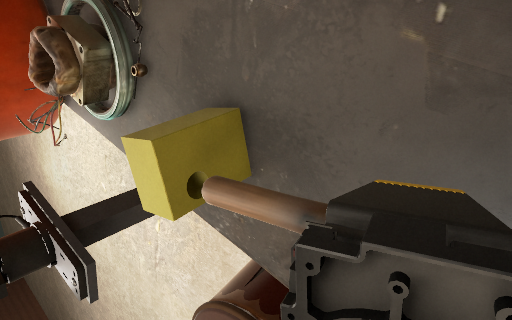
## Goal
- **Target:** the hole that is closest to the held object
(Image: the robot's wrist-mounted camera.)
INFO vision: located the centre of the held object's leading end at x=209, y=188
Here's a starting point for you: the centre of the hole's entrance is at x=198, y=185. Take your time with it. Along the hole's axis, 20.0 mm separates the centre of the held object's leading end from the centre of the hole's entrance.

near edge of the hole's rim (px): x=187, y=182
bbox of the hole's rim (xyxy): [186, 171, 209, 199]
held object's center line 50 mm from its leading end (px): x=262, y=204
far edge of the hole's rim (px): x=208, y=187
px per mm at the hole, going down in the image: 1.3
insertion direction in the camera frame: [-0.75, -0.10, 0.66]
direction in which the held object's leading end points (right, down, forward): [-0.79, -0.16, 0.60]
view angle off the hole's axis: 40 deg
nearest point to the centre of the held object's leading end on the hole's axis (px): x=214, y=189
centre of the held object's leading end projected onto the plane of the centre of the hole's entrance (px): x=192, y=184
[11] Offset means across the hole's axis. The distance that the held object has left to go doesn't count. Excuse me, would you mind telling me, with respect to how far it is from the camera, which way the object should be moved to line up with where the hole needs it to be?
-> Farther from the camera
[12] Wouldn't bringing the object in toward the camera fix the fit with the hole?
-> No
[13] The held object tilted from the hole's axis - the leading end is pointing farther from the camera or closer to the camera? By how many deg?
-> closer, 5 deg
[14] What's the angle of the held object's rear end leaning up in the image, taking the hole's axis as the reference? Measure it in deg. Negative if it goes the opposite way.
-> -2
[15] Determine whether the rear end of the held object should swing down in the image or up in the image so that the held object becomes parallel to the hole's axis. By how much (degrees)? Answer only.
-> up, 2 deg
